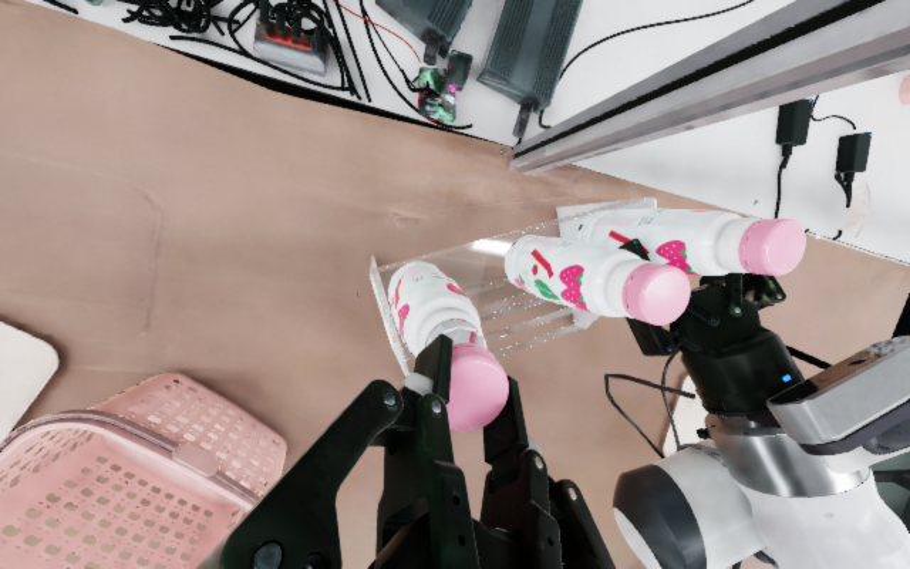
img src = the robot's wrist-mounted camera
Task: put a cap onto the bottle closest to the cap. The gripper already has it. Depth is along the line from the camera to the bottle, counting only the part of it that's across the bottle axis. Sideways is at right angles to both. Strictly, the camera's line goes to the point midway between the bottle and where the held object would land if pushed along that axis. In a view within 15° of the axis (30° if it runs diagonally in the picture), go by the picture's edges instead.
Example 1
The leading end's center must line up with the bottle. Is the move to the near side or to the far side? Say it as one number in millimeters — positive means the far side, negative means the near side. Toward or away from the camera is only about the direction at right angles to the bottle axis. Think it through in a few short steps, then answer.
Leading end at (461, 379), bottle at (459, 355)
Gap along the axis ≈ 17.8 mm
Pushed straight on, it lands at (453, 364)
Its miss has a component of 5.4 px to the far side
Scale that way ≈ 1.6 px/mm
Offset = 5.4 / 1.6 = 3.4 mm
Answer: -3.4
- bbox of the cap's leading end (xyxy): [423, 342, 498, 413]
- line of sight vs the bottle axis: 27 degrees
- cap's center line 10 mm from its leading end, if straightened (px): (467, 388)
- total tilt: 2 degrees
